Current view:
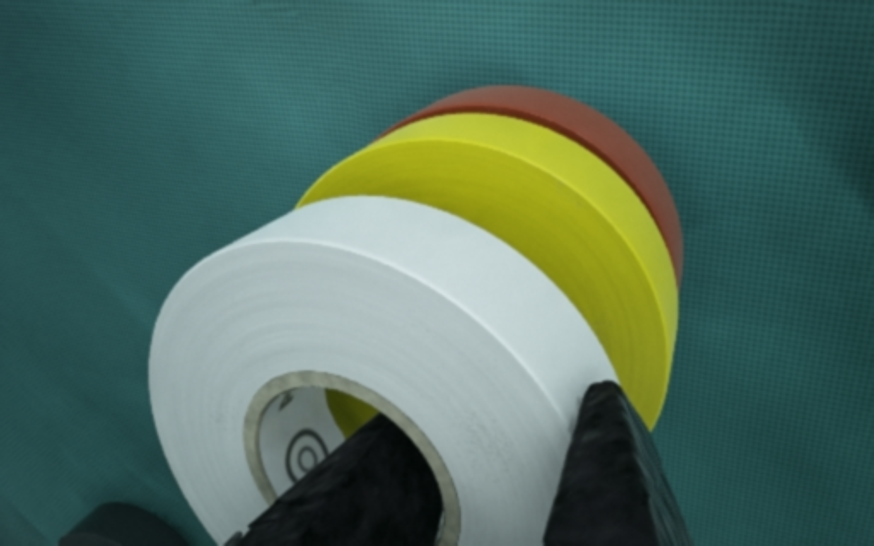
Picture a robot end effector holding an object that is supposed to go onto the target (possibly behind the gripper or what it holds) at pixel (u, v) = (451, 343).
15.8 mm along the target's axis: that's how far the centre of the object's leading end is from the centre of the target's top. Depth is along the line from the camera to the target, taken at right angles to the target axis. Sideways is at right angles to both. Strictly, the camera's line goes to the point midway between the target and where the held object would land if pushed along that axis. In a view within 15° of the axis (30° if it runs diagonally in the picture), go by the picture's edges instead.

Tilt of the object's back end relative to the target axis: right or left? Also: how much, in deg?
4° left
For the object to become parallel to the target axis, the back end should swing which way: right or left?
Right
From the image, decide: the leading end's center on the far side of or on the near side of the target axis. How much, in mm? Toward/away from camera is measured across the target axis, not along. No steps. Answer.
6 mm to the far side
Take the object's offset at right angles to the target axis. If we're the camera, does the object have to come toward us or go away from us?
toward us
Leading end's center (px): (404,412)
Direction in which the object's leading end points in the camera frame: [0.43, -0.39, 0.82]
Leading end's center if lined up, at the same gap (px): (418,389)
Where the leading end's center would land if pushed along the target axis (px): (437,364)
